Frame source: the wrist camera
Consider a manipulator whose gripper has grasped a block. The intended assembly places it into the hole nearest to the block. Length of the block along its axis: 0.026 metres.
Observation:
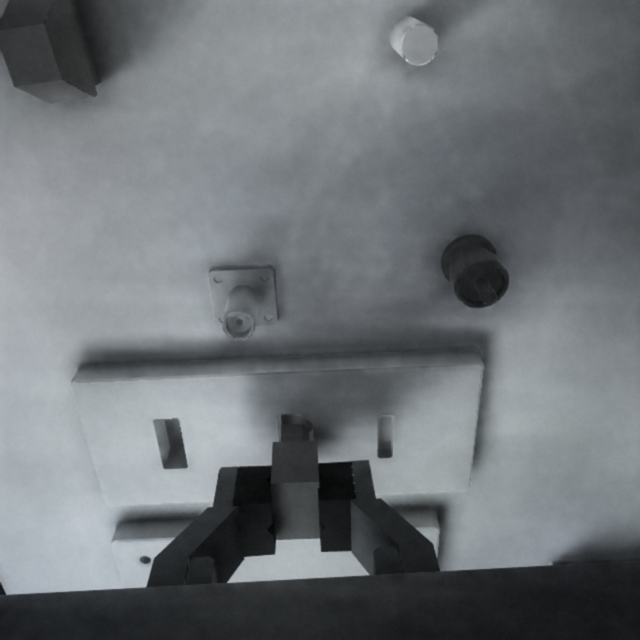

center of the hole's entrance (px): [296, 439]
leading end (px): [295, 445]
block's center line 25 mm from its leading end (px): [296, 509]
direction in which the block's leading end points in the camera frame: [-0.04, -0.50, 0.87]
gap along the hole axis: 1.1 mm
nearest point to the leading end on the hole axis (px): [295, 441]
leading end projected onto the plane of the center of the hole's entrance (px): [296, 443]

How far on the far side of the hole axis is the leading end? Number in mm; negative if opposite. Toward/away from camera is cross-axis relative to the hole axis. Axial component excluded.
1.5

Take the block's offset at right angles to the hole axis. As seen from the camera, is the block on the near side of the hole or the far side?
far
